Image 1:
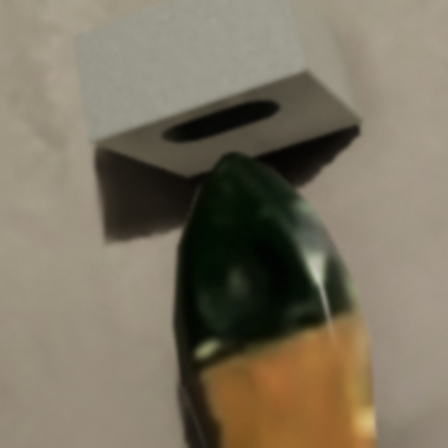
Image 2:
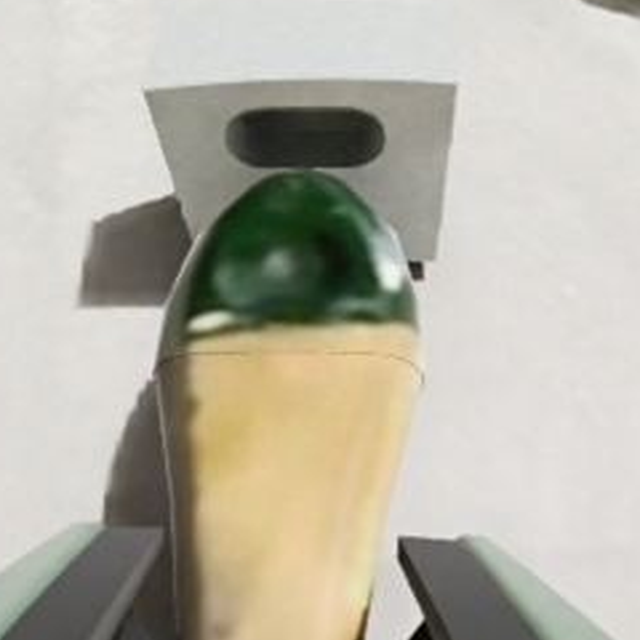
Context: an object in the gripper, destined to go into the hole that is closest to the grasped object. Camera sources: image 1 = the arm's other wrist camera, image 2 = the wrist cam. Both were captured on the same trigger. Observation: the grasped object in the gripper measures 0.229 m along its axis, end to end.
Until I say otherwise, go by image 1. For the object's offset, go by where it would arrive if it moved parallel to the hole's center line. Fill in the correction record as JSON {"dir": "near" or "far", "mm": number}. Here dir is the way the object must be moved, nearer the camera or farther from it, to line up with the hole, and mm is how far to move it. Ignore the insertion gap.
{"dir": "near", "mm": 2.6}
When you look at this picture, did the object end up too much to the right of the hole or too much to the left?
right
